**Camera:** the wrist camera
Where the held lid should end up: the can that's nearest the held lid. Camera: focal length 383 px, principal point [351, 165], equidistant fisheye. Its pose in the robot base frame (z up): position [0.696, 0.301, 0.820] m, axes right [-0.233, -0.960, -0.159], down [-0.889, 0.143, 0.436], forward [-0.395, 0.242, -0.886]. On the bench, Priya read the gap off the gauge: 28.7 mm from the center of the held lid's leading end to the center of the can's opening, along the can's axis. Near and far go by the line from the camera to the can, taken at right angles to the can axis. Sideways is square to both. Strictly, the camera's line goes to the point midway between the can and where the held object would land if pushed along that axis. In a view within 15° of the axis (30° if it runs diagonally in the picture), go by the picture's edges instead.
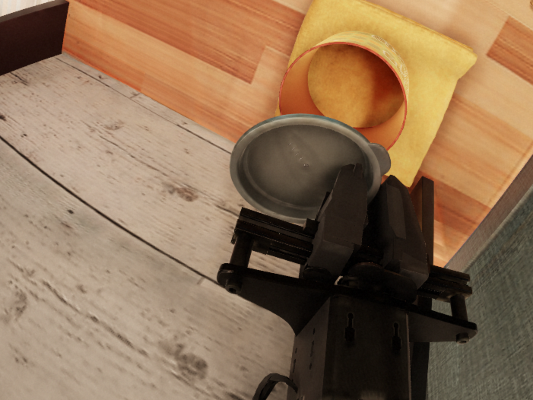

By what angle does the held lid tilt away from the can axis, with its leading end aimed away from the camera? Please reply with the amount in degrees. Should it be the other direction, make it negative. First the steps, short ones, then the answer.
Leading end at [305, 167]
10 mm back along its center line: [304, 183]
If it were straight, that would be at [299, 177]
The difference has a component of 3.7 px further from the camera
At about 2.0 px/mm, that's 3.7 / 2.0 = 1.8 mm
Its tail end leans asin(1.8 / 10) = 10° that way, so its leading end points nearer to the camera
Answer: -10

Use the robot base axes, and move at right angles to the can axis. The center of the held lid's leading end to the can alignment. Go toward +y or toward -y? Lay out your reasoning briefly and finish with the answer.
Move to the right ≈ -0.6 mm, along [-0.69, -0.72, 0.00]
Move further from the camera ≈ -21.9 mm, along [-0.72, 0.69, 0.00]
y: -0.6 × -0.72 + -21.9 × 0.69 = -14.7 mm
Answer: -y

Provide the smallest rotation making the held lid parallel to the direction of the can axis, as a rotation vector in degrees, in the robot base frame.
[-5, 20, 0]

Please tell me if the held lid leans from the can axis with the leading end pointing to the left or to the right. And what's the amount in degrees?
Left, 18 deg

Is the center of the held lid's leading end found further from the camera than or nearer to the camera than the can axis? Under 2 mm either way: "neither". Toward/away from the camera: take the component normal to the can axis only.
Further

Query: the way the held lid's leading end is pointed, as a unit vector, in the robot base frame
[0.34, 0.09, -0.94]

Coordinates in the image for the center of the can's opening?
[341, 106]

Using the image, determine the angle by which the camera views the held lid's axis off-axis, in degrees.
45 deg

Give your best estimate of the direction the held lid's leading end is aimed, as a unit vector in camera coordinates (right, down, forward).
[-0.02, -0.70, 0.72]

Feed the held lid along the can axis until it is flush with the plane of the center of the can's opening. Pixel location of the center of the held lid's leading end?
[320, 142]
